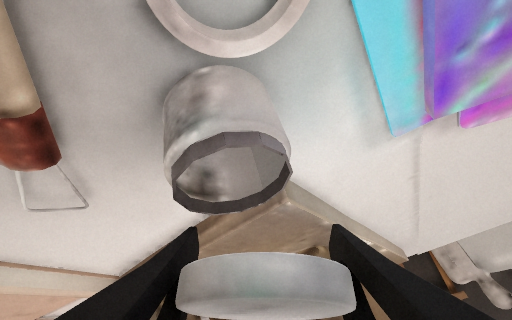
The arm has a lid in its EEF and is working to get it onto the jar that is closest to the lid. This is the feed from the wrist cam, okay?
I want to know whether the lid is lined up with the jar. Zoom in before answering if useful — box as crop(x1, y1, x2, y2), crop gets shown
crop(150, 60, 410, 320)
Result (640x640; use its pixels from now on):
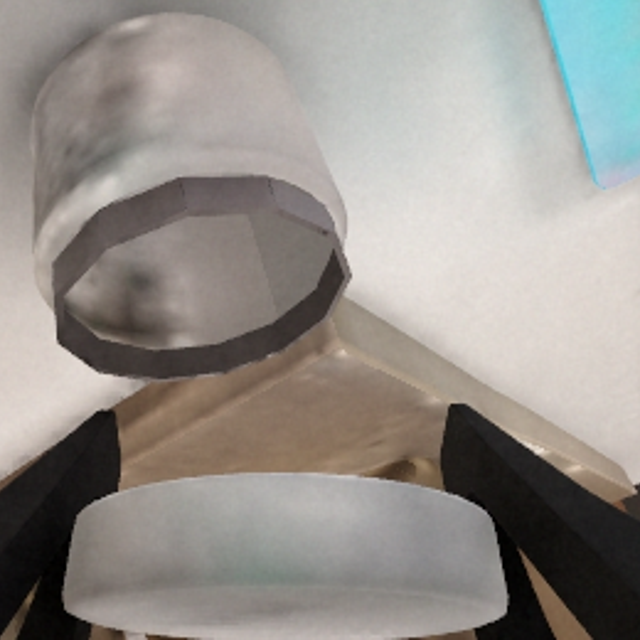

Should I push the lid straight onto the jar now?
Not yet. Tilt the lid's back end 14.1° to the right, pivoting on its leading end. Shift the lid 3 mm to the left and 5 mm nearer to the camera. Then push it straight on.

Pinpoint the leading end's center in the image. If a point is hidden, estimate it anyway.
(282, 537)

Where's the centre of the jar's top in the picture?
(208, 308)

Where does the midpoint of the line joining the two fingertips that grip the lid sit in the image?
(279, 434)

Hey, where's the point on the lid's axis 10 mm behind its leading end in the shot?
(283, 614)

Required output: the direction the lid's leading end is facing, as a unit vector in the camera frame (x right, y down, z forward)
[0.01, -0.79, 0.61]

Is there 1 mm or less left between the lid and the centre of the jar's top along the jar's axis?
No

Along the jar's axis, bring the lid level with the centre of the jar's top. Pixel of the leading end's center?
(229, 318)
